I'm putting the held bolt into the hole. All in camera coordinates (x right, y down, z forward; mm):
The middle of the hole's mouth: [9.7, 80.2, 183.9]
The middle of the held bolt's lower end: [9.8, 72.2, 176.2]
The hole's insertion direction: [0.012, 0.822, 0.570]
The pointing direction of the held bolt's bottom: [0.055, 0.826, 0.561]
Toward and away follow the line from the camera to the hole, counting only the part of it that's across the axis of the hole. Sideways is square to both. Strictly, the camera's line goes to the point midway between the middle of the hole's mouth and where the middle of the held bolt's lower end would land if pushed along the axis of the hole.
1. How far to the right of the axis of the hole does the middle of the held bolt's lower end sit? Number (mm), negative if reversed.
0.4
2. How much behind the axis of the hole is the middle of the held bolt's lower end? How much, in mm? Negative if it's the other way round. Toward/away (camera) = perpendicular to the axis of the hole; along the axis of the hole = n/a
-1.8
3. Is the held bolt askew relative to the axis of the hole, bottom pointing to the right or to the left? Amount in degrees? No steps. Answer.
Right, 2°
